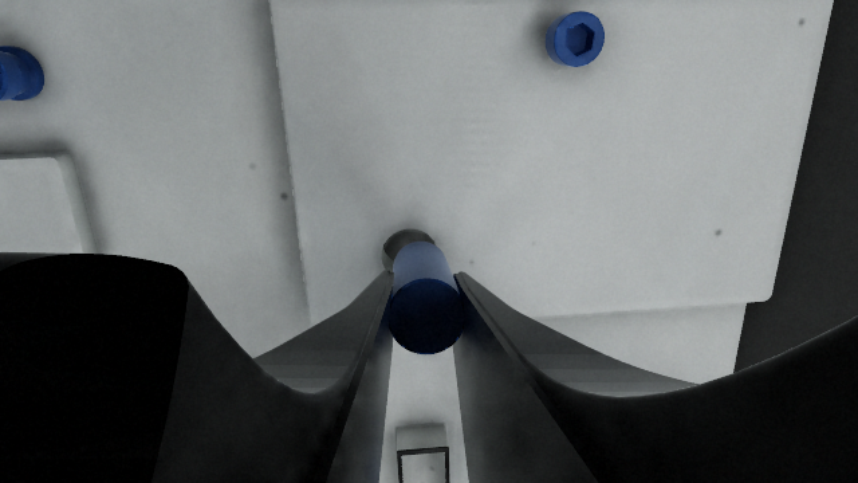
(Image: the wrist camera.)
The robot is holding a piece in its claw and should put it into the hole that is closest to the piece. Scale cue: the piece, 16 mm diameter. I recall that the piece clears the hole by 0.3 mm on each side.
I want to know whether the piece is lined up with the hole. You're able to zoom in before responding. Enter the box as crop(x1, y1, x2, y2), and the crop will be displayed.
crop(280, 190, 540, 450)
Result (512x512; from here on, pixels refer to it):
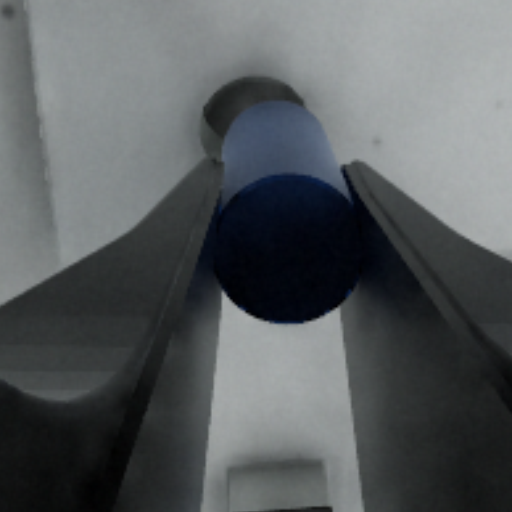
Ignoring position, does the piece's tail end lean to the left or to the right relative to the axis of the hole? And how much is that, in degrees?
left, 1°
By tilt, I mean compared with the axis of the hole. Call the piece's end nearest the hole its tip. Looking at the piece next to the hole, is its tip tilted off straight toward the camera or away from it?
Its tip is tilted off away from the camera.
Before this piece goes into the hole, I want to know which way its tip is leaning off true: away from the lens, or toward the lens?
Away from the lens
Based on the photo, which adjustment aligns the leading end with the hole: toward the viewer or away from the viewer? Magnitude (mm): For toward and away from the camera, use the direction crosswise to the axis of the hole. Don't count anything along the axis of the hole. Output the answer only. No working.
toward, 2.3 mm
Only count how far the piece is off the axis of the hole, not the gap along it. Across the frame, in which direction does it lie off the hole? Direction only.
right
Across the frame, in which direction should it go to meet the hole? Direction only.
left
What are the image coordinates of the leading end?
(276, 152)
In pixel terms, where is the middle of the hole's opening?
(255, 129)
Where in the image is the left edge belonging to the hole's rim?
(200, 137)
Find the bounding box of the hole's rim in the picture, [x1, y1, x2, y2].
[200, 77, 309, 179]
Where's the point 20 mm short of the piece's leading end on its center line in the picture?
(280, 183)
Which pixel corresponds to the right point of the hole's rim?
(310, 121)
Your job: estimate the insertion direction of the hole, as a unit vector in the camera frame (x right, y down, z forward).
[-0.08, -0.34, 0.94]
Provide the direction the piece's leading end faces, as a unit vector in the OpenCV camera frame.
[-0.04, -0.15, 0.99]
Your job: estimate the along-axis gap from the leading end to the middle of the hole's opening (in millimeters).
4.6 mm
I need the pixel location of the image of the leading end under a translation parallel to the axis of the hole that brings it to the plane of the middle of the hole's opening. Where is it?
(274, 140)
